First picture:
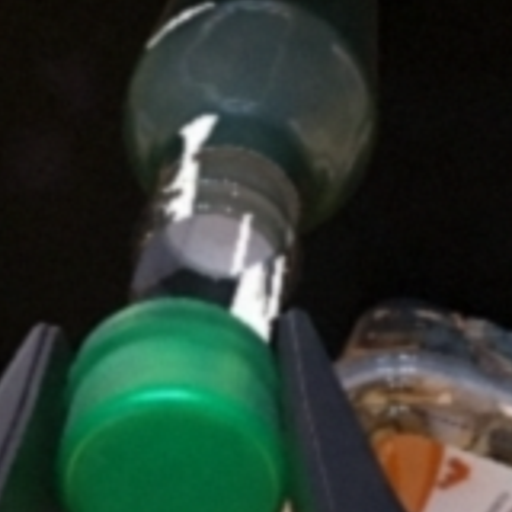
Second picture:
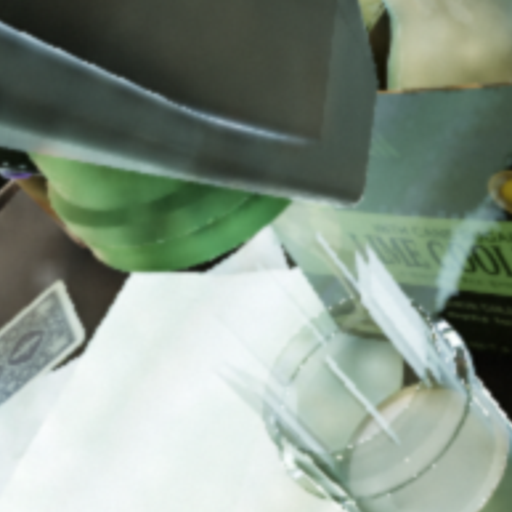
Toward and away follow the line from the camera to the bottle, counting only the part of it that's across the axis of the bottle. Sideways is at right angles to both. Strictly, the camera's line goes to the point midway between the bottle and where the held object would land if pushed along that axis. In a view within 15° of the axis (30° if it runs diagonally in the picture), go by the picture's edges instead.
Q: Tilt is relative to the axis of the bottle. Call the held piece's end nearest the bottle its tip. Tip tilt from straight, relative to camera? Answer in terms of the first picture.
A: 7° away from the camera.
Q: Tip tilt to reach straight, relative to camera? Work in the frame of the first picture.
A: 7° toward the camera.
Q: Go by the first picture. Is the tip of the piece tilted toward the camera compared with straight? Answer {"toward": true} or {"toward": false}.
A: {"toward": false}
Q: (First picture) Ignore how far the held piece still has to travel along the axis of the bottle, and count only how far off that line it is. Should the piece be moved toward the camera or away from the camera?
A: away from the camera
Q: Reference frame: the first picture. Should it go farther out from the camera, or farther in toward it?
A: Farther out from the camera, 2.2 mm.
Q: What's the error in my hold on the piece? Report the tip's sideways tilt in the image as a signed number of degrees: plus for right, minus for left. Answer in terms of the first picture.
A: -6°
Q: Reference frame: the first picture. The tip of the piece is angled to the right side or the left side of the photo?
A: It is angled to the left side.
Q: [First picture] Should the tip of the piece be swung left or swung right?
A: It should be swung right.
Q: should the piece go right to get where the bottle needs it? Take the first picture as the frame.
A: yes
